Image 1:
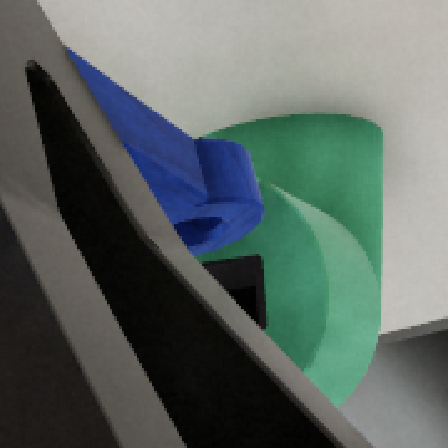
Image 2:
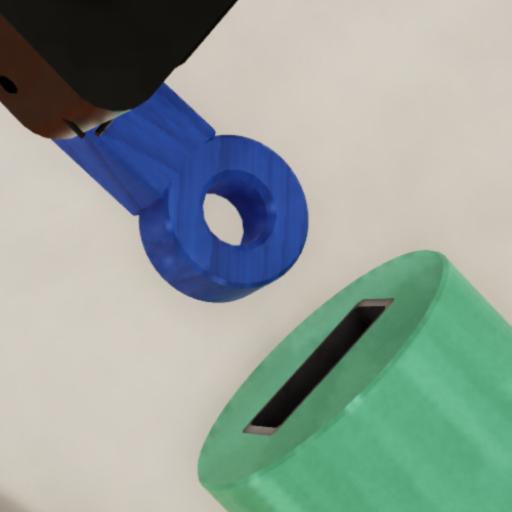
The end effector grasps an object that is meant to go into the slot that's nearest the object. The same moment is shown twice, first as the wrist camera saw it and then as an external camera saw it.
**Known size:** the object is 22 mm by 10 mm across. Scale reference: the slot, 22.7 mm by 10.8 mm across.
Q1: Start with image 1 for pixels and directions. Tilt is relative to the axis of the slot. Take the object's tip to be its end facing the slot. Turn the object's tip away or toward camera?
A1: away
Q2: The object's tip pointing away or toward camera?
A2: toward
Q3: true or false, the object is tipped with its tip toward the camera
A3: true
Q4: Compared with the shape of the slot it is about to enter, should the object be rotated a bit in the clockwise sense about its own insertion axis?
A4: Yes
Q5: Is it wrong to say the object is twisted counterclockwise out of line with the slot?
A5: No
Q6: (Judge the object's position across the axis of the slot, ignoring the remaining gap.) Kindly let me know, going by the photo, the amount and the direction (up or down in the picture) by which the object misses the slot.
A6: Up, 13.4 mm
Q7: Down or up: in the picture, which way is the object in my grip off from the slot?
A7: up
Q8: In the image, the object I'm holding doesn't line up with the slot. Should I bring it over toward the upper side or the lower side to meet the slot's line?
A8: lower
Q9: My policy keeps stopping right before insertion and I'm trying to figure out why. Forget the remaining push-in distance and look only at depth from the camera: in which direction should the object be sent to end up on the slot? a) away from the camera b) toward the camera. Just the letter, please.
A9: a
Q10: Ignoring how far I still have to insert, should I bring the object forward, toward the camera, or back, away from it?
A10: I should bring it back.
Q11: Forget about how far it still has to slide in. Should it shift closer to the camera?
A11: No
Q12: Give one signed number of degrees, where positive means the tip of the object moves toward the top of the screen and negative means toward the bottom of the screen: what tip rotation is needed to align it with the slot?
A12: 4.1
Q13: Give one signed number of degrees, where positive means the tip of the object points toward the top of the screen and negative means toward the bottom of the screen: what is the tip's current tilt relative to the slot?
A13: -4.1
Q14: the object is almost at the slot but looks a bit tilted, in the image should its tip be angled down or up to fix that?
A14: its tip should be angled up.
